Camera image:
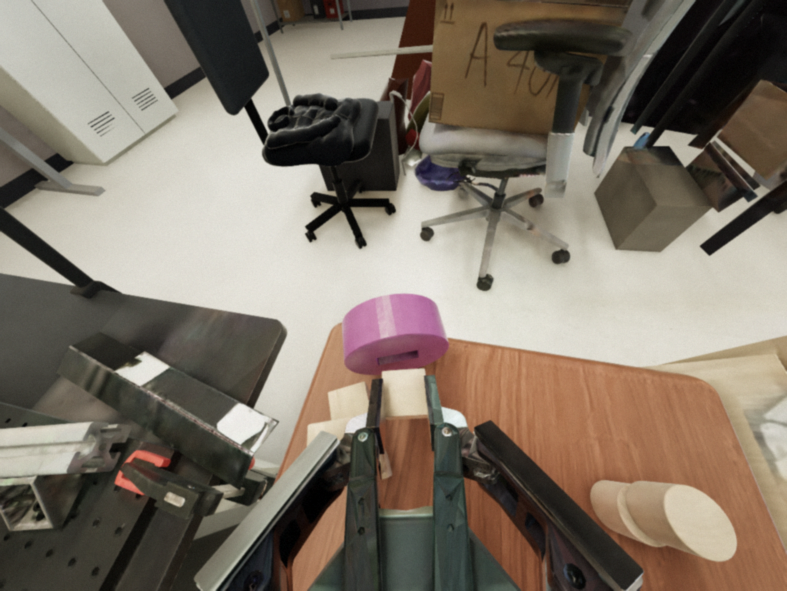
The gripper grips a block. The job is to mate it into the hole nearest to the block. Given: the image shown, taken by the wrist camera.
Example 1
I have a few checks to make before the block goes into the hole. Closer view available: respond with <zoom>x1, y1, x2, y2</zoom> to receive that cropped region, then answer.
<zoom>340, 340, 440, 440</zoom>
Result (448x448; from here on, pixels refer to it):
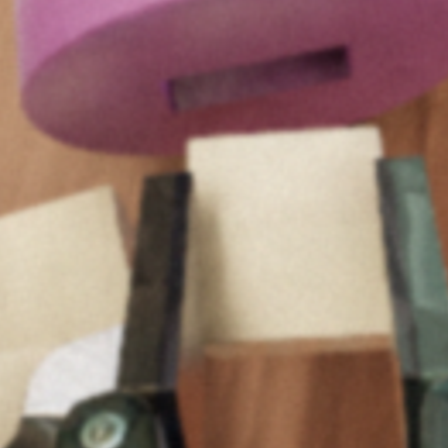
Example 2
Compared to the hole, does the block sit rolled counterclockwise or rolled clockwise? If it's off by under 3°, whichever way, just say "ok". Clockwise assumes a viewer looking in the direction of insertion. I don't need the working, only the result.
ok
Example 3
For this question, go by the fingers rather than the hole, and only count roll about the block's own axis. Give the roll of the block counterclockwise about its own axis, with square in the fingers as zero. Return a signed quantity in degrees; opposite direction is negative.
0
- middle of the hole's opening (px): [258, 79]
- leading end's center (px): [285, 144]
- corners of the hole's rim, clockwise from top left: [157, 81], [350, 43], [351, 78], [171, 112]
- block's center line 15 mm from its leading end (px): [291, 244]
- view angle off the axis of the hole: 71°
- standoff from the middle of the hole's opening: 11.9 mm
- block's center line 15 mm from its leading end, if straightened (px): [303, 243]
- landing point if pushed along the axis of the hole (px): [271, 72]
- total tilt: 7°
